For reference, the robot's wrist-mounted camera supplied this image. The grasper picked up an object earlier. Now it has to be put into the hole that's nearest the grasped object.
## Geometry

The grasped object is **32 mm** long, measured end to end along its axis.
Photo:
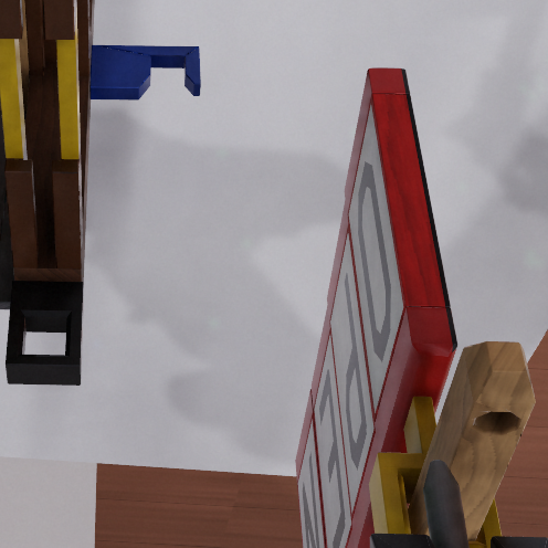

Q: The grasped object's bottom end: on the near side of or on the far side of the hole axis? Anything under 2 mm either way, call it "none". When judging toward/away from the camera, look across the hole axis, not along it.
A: Far side
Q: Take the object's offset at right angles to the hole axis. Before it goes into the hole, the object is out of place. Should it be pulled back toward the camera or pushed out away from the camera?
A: Pulled back
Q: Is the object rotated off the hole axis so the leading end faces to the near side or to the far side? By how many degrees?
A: 4° to the near side
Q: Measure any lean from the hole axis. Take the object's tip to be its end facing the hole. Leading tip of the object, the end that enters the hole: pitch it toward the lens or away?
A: Away
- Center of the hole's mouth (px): (496, 422)
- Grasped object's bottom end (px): (437, 461)
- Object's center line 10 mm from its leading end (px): (447, 528)
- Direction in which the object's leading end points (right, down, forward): [0.02, -0.74, 0.67]
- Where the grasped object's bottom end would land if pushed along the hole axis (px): (435, 451)
